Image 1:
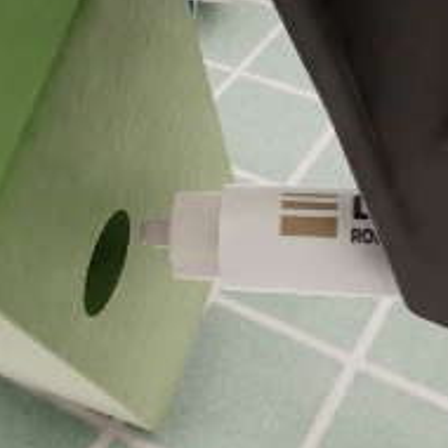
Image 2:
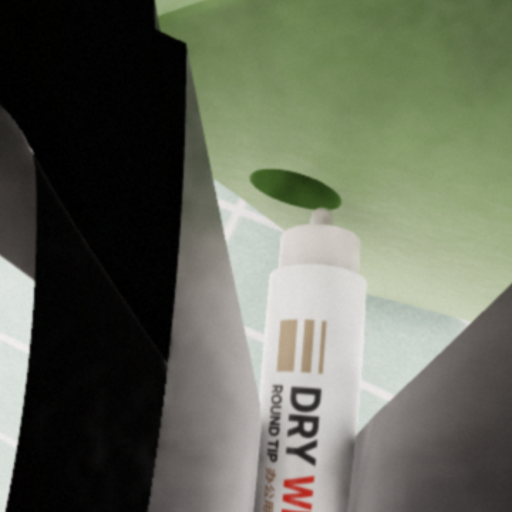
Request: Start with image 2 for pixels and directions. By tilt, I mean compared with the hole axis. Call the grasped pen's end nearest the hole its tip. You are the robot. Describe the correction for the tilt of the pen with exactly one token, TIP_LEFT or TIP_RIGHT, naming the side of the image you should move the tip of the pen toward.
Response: TIP_RIGHT

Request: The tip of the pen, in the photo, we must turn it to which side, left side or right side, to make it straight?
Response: right

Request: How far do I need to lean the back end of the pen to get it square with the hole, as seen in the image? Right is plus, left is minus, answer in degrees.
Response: -12°

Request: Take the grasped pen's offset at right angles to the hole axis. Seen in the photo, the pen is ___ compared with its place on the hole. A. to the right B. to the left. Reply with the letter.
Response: A

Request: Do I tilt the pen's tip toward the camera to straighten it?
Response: Yes.

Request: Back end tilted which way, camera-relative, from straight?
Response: Toward the camera.

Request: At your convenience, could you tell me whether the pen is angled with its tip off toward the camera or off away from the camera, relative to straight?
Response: Away

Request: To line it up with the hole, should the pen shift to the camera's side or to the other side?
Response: the other side

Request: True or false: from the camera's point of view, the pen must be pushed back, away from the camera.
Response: True

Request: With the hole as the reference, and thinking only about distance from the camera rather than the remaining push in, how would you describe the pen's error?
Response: Closer to the camera than the target
